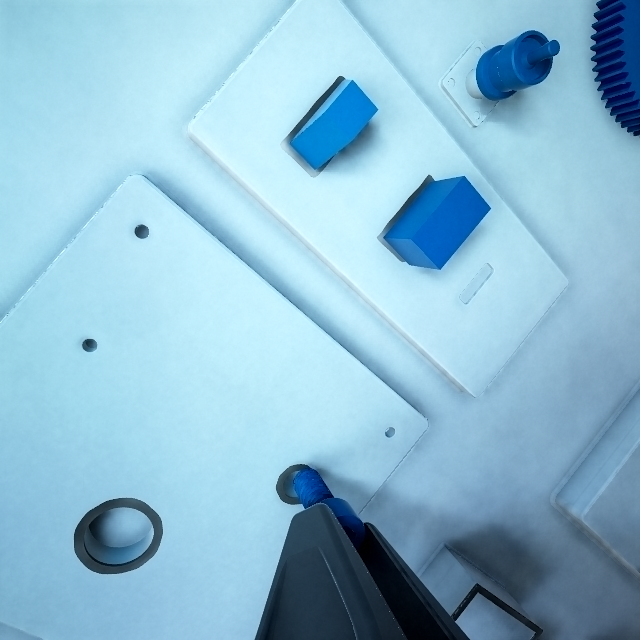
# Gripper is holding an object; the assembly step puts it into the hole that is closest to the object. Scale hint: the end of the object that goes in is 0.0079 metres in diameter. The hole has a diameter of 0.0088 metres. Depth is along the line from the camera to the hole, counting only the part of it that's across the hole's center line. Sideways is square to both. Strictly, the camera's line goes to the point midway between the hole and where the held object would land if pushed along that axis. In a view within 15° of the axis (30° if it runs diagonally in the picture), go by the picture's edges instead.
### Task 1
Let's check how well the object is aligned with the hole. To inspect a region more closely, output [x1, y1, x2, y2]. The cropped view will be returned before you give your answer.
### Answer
[240, 420, 350, 530]
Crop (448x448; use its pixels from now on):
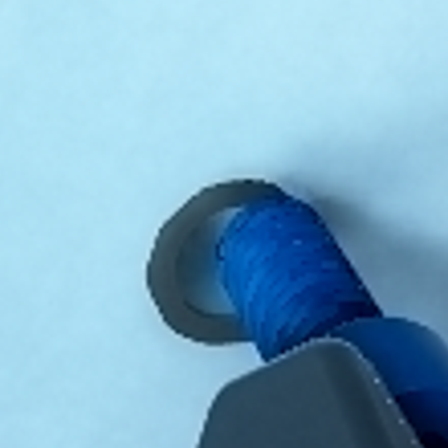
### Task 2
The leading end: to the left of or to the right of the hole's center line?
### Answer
Right
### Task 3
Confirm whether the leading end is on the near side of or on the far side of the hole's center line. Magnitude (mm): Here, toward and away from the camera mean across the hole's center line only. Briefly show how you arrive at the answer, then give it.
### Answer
Leading end at (268, 245), hole at (233, 264)
Gap along the axis ≈ 4.8 mm
Pushed straight in, it lands at (250, 211)
Its miss has a component of 36.9 px to the near side
Scale that way ≈ 12.15 px/mm
Offset = 36.9 / 12.15 = 3.0 mm
So: 3.0 mm to the near side
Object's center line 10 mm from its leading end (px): (313, 321)
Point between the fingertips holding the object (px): (374, 399)
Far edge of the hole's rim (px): (258, 311)
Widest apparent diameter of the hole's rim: 126 px
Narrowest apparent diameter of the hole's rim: 105 px
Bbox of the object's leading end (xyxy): [213, 191, 322, 298]
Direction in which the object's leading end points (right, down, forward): [-0.32, -0.17, 0.93]
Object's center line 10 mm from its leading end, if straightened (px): (310, 323)
